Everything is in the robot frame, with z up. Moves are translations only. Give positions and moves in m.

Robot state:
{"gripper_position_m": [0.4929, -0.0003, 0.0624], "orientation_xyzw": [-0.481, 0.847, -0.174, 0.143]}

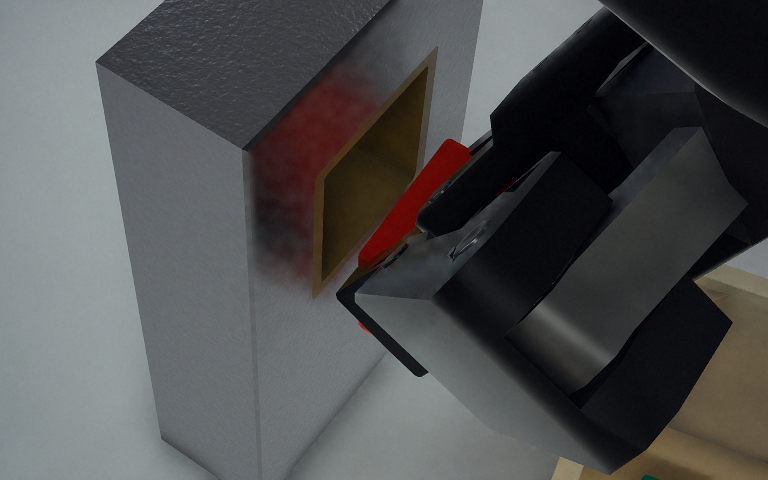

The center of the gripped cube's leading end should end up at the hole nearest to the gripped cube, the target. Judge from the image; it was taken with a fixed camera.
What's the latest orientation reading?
[-0.481, 0.847, -0.174, 0.143]
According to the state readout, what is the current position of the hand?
[0.4929, -0.0003, 0.0624]
